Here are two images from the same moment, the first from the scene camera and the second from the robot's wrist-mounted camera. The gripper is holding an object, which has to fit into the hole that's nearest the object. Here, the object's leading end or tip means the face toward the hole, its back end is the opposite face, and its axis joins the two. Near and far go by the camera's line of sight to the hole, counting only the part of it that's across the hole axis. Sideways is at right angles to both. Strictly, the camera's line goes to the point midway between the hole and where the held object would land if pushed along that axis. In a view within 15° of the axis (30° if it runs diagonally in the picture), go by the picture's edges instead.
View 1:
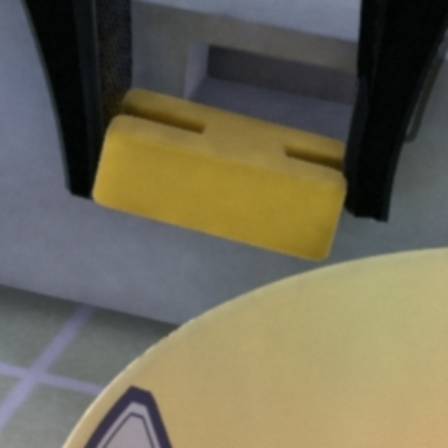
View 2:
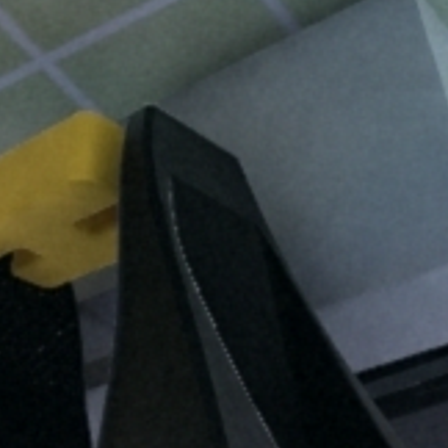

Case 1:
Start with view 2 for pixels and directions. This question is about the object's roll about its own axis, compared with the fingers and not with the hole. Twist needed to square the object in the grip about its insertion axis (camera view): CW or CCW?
CCW
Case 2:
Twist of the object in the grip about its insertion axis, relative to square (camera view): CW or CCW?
CW
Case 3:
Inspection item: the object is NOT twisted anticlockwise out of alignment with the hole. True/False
True
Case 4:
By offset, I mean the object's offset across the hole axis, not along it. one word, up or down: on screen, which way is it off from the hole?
up
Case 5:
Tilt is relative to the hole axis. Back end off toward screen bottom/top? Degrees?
Toward screen bottom, 12°
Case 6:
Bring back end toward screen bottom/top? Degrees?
Toward screen top, 12°
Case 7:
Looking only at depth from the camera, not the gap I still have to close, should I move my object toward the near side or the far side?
Toward the far side.
